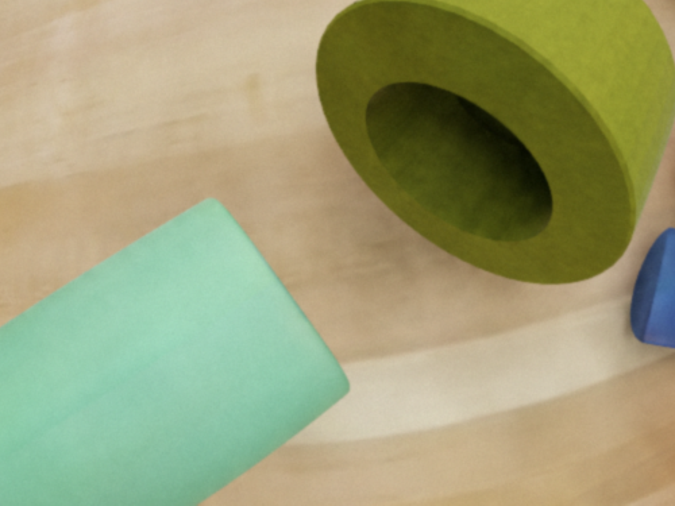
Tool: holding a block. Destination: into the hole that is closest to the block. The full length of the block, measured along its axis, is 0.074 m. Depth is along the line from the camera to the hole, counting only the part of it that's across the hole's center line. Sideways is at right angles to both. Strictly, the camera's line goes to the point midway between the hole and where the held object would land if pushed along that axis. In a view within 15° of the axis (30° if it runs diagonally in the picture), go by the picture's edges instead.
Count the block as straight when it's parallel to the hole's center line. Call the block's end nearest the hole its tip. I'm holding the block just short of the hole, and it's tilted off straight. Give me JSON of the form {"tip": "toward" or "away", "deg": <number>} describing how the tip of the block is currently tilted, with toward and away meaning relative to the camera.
{"tip": "away", "deg": 2}

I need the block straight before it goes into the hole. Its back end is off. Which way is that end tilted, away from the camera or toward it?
Toward the camera.

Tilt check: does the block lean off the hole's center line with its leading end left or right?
right

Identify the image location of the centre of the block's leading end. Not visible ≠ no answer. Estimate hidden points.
[275, 295]

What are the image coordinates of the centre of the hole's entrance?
[450, 170]

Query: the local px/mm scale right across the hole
5.5

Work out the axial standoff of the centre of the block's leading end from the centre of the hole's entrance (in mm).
36.7

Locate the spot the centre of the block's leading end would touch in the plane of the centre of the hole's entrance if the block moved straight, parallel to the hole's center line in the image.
[412, 146]

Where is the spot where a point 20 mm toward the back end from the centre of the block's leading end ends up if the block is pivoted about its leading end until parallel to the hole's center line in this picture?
[194, 386]
